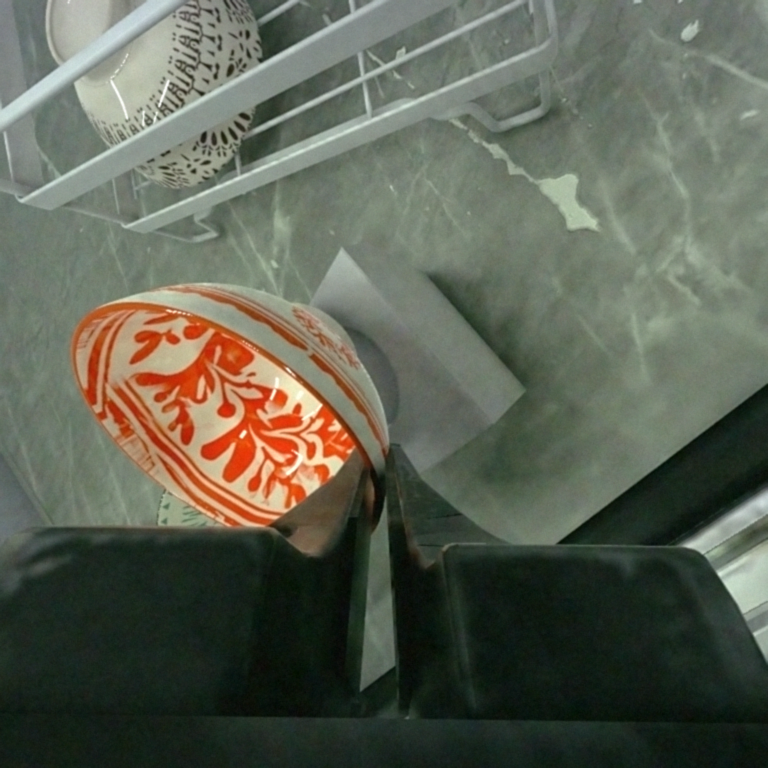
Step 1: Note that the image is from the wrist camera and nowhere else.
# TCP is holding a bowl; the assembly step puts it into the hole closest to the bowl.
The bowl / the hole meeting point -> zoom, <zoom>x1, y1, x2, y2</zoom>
<zoom>100, 180, 460, 540</zoom>
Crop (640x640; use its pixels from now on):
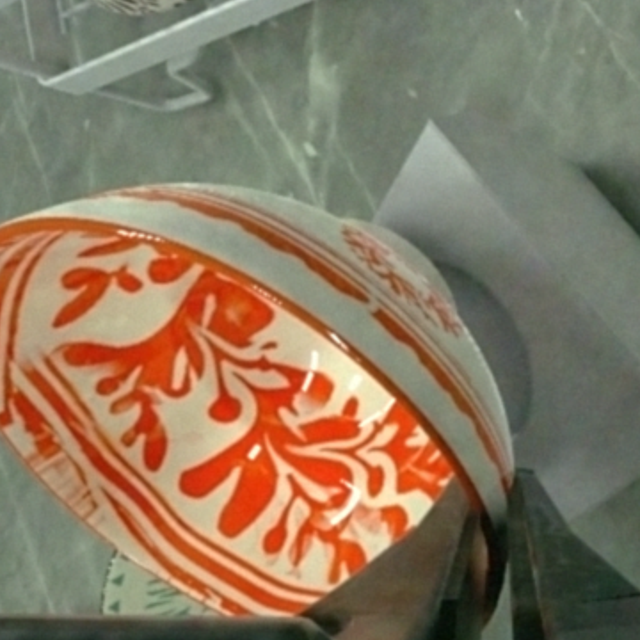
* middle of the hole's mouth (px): (445, 361)
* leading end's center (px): (372, 300)
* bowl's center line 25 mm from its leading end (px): (321, 362)
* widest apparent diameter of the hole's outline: 209 px
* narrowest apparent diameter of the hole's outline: 144 px
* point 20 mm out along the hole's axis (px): (391, 390)
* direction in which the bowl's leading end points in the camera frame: [0.34, -0.62, 0.71]
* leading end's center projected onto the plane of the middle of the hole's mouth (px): (395, 291)
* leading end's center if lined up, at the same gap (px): (423, 373)
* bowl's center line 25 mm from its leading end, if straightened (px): (293, 332)
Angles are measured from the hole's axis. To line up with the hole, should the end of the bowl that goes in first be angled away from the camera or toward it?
toward
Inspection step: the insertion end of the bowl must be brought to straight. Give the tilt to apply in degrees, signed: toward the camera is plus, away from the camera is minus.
5°
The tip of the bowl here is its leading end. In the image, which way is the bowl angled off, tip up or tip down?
Tip up
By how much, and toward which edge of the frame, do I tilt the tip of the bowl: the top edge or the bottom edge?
21° toward the bottom edge
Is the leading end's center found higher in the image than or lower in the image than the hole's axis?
higher
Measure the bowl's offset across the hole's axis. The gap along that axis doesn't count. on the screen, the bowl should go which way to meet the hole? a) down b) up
a
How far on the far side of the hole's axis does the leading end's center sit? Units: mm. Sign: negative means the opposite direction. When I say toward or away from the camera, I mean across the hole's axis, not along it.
5.7
